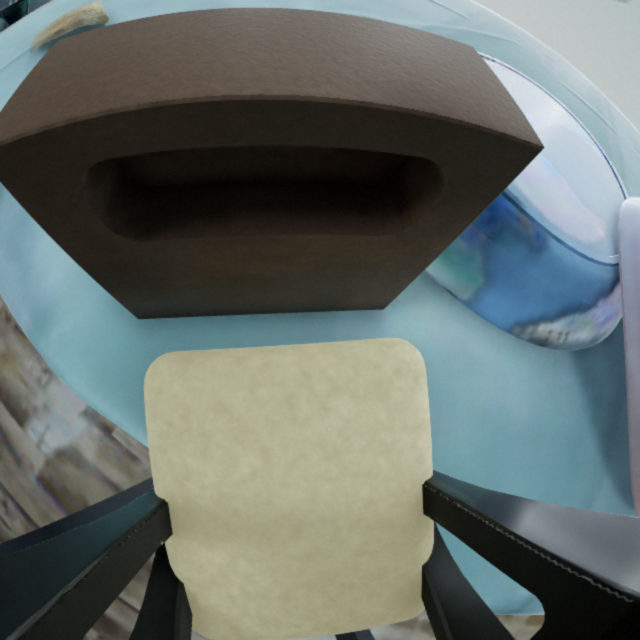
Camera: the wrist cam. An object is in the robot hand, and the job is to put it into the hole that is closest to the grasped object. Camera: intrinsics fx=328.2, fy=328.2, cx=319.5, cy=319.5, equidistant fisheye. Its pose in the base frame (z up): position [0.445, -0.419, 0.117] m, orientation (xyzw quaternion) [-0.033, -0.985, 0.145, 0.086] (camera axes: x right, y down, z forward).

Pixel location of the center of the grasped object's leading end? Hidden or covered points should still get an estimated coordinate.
(282, 347)

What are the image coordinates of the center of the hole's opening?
(264, 197)

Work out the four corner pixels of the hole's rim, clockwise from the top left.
(66, 167), (461, 164), (407, 237), (118, 244)

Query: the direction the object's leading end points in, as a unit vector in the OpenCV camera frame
[-0.08, -0.98, 0.18]

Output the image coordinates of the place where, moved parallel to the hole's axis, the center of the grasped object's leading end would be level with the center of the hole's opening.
(277, 263)

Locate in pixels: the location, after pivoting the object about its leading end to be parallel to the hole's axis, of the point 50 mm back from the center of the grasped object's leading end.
(301, 556)

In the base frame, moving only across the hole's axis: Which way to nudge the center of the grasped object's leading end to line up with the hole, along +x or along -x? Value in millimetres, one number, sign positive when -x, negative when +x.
-3.7

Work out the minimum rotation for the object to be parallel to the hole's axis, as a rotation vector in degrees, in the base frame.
[6, 0, -1]

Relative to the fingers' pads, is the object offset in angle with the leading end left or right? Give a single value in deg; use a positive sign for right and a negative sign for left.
-1

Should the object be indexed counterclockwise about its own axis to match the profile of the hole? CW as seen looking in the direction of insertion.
no

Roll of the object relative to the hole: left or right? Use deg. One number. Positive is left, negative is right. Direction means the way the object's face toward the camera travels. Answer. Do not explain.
+3

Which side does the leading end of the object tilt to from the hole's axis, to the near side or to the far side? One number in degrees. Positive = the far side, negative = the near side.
-6

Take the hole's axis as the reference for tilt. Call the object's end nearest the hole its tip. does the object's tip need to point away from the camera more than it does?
yes

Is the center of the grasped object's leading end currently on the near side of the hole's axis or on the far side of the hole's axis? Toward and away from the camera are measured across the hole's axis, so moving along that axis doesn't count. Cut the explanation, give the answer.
far side
